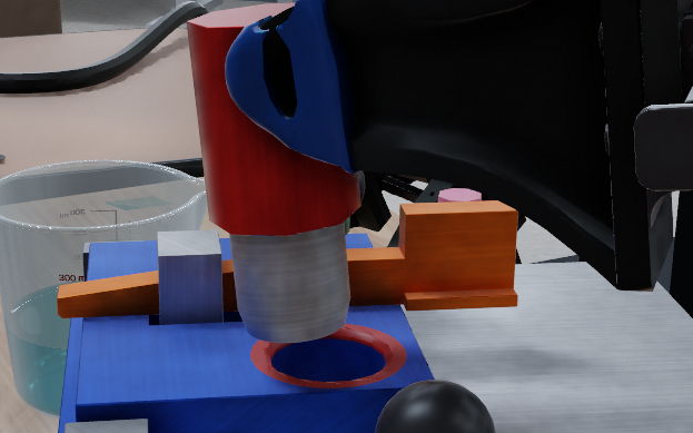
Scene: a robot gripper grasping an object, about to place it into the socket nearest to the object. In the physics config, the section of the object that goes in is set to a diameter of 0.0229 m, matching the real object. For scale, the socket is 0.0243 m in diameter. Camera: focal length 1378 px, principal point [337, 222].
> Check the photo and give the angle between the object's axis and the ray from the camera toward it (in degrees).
69.4 deg

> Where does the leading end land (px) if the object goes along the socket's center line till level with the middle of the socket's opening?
[296, 368]

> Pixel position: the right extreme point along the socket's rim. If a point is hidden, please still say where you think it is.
[390, 353]

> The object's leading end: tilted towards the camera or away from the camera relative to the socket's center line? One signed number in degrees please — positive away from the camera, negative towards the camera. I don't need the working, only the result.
-2.8

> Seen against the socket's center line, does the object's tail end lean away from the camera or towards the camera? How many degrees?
Away, 2.8 deg

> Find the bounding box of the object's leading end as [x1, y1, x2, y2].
[245, 306, 347, 344]

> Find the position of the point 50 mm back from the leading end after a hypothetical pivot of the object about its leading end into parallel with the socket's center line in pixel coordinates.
[296, 85]

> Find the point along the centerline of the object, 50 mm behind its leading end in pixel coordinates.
[272, 83]

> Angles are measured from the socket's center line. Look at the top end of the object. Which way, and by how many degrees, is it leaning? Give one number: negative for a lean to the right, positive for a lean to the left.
+5.4°

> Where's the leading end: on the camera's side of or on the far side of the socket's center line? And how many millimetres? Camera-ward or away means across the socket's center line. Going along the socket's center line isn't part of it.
Camera's side, 7.2 mm

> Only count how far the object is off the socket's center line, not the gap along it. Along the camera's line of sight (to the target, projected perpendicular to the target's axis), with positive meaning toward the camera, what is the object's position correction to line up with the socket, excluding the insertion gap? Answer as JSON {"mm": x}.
{"mm": -7.2}

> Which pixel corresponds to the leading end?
[296, 325]

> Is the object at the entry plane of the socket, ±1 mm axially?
No
